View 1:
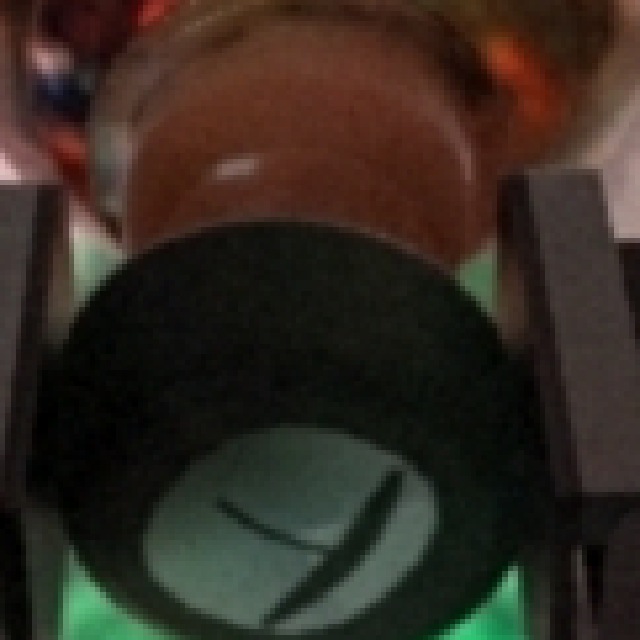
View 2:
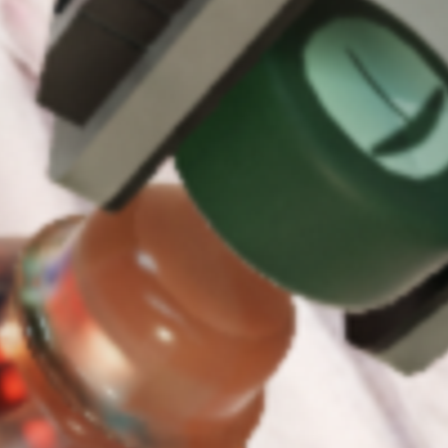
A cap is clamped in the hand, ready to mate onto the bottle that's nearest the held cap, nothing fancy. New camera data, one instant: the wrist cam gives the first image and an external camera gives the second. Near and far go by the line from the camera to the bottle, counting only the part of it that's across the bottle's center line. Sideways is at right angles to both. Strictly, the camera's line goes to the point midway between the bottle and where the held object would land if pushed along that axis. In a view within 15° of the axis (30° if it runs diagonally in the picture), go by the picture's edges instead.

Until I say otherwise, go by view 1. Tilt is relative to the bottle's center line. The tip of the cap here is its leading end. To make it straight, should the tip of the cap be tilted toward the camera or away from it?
The tip should be tilted 7° away from the camera.
